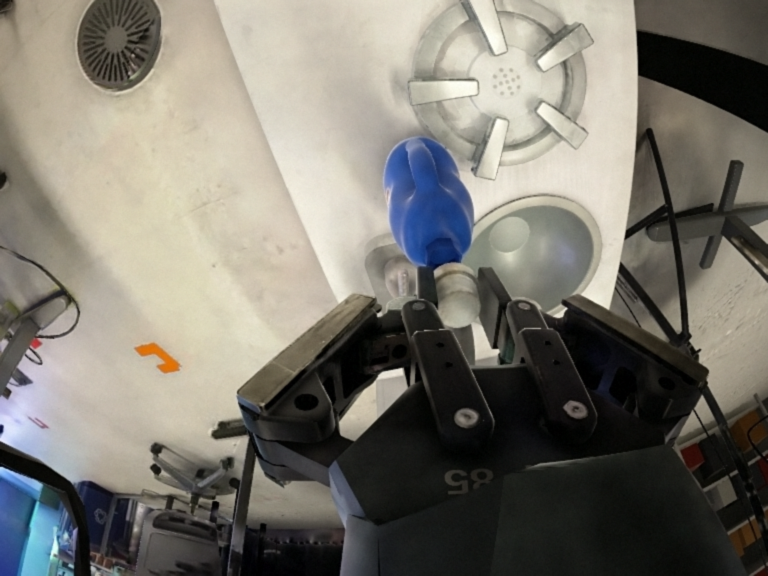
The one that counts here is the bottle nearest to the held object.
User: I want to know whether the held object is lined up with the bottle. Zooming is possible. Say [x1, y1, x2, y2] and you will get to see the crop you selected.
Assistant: [410, 240, 530, 360]
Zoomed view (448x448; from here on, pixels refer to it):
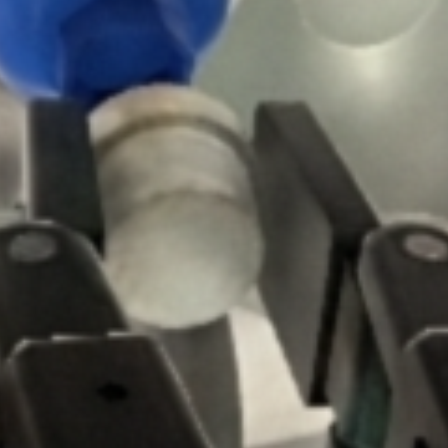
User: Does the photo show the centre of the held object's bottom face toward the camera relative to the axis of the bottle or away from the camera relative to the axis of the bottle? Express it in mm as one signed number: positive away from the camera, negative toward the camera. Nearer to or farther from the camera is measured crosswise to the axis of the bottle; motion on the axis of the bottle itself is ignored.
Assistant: 0.4
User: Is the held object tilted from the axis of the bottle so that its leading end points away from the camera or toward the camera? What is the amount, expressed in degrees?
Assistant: Away, 14.8°
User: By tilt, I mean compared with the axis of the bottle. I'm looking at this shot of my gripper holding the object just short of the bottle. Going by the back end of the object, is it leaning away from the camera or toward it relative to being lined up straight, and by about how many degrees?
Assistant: Toward the camera, 14.8°
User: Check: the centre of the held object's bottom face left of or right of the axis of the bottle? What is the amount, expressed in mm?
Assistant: Right, 0.5 mm
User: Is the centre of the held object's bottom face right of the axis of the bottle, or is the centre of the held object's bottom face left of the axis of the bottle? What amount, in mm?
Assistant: Right, 0.5 mm
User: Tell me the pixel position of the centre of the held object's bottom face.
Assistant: x=158, y=169
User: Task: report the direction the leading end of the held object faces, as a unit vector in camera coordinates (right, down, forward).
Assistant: [0.04, -0.45, 0.89]
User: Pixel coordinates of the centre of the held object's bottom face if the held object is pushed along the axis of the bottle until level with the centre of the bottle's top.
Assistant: x=132, y=80
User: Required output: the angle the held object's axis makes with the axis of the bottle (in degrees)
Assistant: 14.8°
